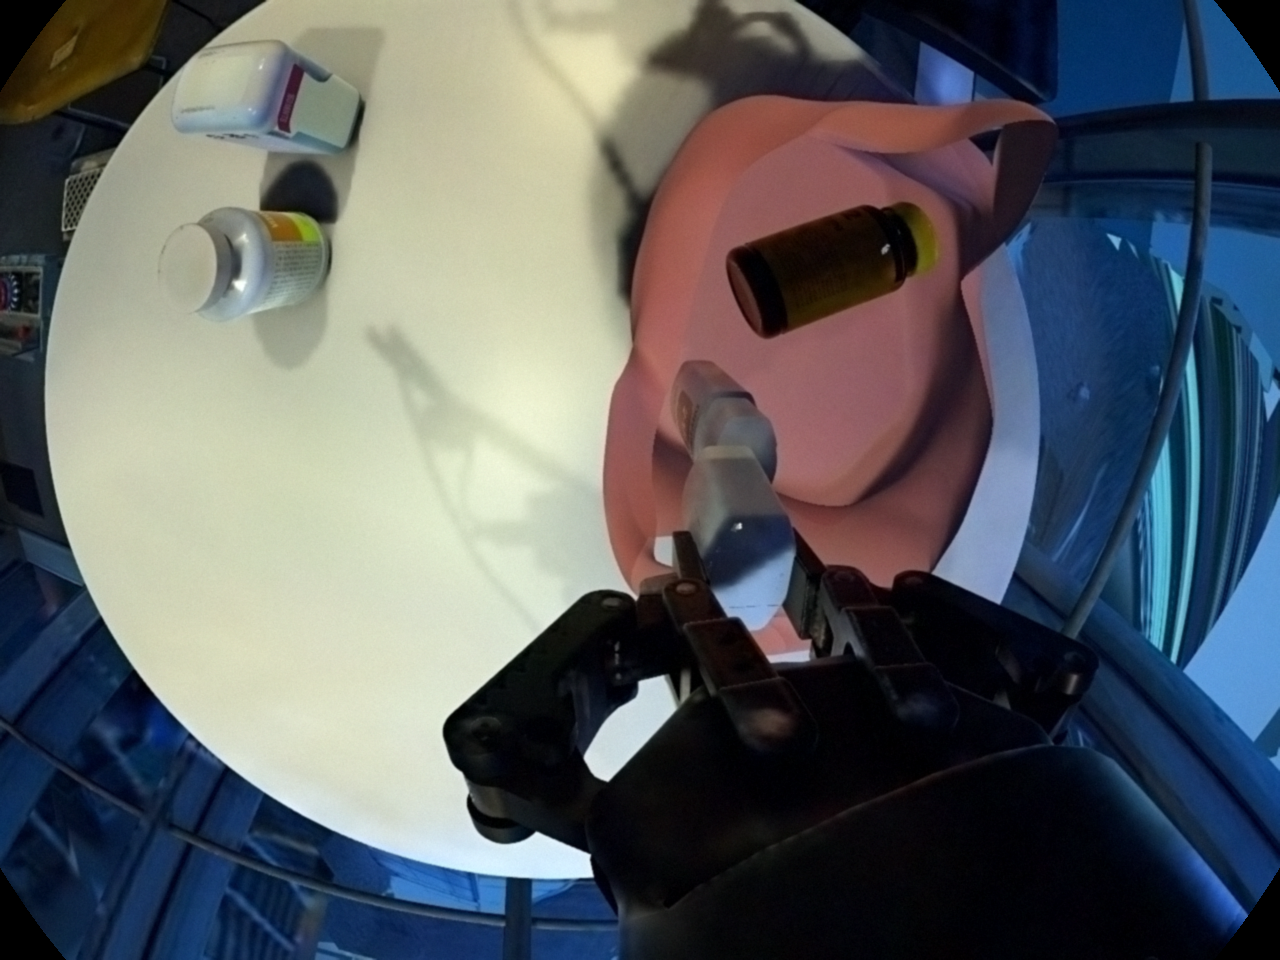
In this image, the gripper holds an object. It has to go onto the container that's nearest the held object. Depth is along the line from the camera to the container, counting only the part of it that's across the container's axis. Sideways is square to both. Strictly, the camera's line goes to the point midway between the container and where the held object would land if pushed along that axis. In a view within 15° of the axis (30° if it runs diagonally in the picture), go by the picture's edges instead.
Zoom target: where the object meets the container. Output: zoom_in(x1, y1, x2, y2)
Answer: zoom_in(600, 370, 890, 660)
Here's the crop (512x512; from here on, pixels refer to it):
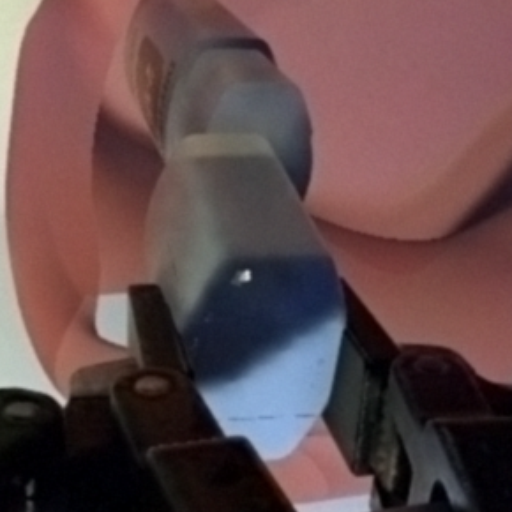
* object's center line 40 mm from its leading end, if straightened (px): (266, 336)
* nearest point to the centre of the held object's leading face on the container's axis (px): (267, 188)
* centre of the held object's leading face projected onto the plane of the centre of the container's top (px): (205, 214)
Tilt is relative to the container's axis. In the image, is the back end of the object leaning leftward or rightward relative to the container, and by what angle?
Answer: Leftward, 5°
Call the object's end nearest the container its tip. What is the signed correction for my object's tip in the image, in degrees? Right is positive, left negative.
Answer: -5°
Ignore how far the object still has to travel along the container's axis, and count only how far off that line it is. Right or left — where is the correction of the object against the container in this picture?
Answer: Right
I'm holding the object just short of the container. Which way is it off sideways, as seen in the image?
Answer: Left.
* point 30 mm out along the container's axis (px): (298, 234)
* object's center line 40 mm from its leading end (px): (255, 355)
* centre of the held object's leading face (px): (214, 232)
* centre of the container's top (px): (256, 172)
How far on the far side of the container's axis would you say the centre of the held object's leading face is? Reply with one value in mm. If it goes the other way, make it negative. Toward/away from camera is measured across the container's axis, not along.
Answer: 2.5
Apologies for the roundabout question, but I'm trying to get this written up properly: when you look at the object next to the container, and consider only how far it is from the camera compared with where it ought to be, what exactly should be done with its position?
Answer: Move it closer to the camera
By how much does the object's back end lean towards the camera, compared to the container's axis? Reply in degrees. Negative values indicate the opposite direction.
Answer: -3
